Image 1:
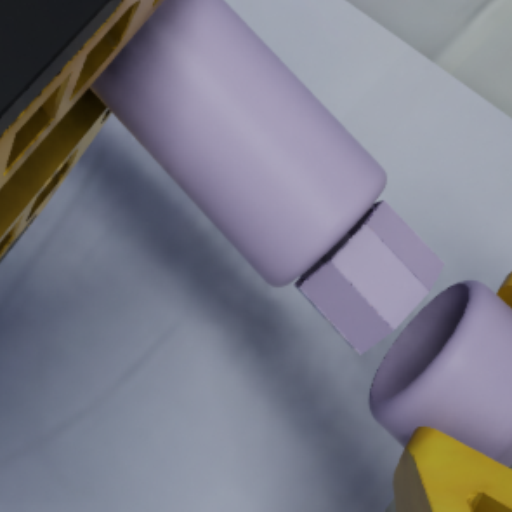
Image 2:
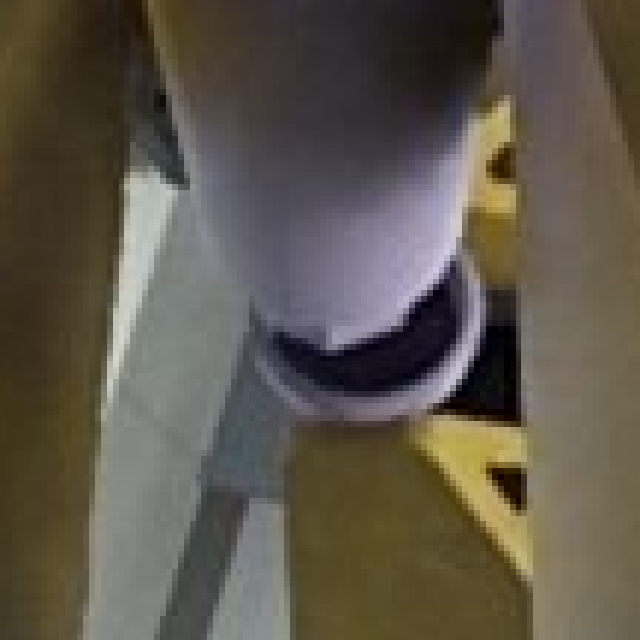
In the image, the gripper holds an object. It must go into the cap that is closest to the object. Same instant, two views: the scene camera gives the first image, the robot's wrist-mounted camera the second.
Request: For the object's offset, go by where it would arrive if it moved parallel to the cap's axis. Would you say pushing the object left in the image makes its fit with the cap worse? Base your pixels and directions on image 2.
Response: Yes
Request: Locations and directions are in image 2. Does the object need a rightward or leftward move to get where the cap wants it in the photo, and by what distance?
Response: Rightward, 2.9 mm
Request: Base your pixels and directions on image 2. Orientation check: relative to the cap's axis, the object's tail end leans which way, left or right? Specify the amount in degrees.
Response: right, 0.2°
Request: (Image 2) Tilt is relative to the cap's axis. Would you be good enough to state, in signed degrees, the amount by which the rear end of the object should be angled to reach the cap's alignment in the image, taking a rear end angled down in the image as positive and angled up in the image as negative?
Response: +4.8°
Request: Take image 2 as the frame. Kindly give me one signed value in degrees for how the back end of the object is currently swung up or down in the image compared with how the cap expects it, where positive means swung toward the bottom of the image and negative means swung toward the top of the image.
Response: -4.8°
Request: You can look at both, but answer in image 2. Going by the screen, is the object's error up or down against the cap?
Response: The error is up on the screen.
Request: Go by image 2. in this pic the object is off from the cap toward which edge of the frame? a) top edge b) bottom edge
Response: a
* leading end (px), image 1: (398, 307)
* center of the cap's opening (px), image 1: (420, 341)
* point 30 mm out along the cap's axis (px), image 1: (246, 178)
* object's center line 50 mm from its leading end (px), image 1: (144, 33)
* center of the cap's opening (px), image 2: (364, 302)
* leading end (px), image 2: (332, 263)
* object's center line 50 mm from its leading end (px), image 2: (325, 21)
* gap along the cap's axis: 3.8 mm
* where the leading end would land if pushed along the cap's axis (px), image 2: (332, 272)
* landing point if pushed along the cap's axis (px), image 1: (420, 327)
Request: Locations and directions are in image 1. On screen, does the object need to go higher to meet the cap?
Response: No
